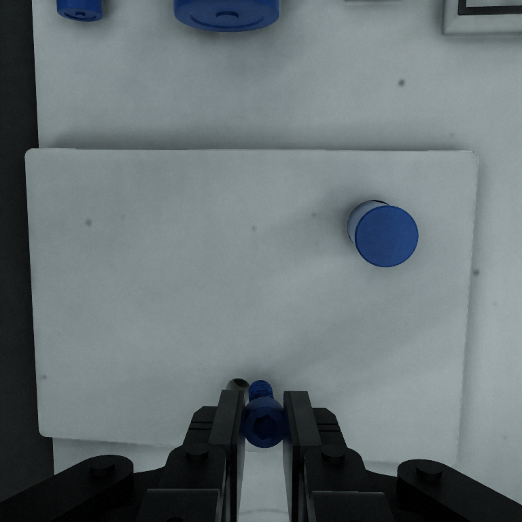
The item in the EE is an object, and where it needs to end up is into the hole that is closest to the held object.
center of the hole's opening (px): [238, 390]
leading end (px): [260, 391]
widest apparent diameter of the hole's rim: 25 px
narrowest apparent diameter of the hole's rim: 24 px
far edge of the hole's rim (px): [234, 402]
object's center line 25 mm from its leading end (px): [264, 423]
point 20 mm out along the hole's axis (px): [228, 415]
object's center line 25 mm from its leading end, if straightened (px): [250, 424]
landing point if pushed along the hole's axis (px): [261, 386]
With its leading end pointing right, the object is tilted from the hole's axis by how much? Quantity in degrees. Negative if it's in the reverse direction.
-9
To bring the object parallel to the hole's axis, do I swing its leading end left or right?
right
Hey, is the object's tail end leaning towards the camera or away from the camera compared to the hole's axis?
towards
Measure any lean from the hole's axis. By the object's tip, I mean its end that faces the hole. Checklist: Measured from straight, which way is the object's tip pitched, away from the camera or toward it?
The tip is pitched 4° away from the camera.
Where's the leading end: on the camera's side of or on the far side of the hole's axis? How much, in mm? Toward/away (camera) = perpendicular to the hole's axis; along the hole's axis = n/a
camera's side, 4.7 mm
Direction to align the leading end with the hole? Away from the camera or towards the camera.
away
